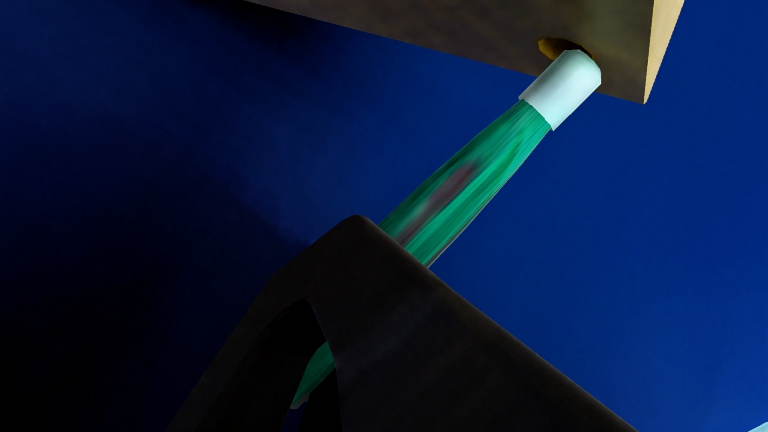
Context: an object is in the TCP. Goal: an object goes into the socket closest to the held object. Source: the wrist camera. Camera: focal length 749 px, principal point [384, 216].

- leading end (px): [589, 60]
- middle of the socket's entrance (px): [565, 52]
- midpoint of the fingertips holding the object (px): [353, 278]
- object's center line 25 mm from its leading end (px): [429, 218]
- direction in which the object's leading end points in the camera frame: [0.70, -0.70, -0.10]
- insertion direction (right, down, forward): [0.38, -0.91, 0.14]
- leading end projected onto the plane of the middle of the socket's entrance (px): [595, 44]
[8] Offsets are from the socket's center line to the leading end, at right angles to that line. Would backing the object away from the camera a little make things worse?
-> No
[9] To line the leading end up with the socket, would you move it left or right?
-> left
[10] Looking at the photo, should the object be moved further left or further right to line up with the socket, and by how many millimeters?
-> Further left, 3 mm
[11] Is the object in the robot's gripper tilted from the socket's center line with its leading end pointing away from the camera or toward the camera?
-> toward
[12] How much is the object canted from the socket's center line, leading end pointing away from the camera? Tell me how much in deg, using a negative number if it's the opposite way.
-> -10
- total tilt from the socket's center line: 26°
